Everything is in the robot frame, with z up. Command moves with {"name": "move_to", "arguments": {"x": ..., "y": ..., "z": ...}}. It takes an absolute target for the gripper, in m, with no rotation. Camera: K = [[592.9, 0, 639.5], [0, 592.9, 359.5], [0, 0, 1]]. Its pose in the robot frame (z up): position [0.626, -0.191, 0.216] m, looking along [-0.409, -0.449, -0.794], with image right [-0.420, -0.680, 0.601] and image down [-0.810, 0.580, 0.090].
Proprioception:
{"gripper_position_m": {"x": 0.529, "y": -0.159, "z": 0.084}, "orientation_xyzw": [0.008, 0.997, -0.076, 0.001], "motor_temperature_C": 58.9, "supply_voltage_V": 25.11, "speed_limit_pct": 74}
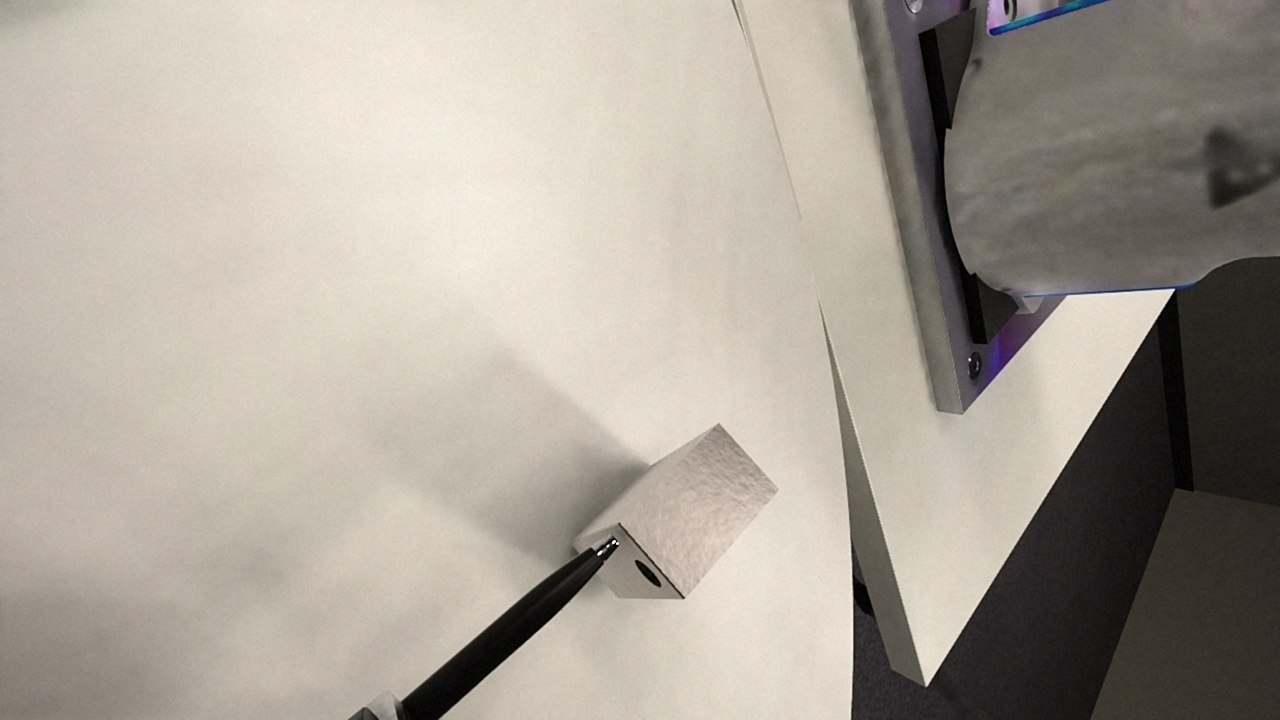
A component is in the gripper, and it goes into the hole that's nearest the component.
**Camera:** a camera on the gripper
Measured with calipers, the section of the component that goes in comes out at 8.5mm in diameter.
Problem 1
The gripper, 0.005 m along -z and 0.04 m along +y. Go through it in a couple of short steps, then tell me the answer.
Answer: Now at {"x": 0.529, "y": -0.159, "z": 0.084}
Move by {"x": 0.000, "y": 0.040, "z": -0.005}
x: 0.529 + 0.000 = 0.529
y: -0.159 + 0.040 = -0.119
z: 0.084 - 0.005 = 0.079
Final answer: {"name": "move_to", "arguments": {"x": 0.529, "y": -0.119, "z": 0.079}}
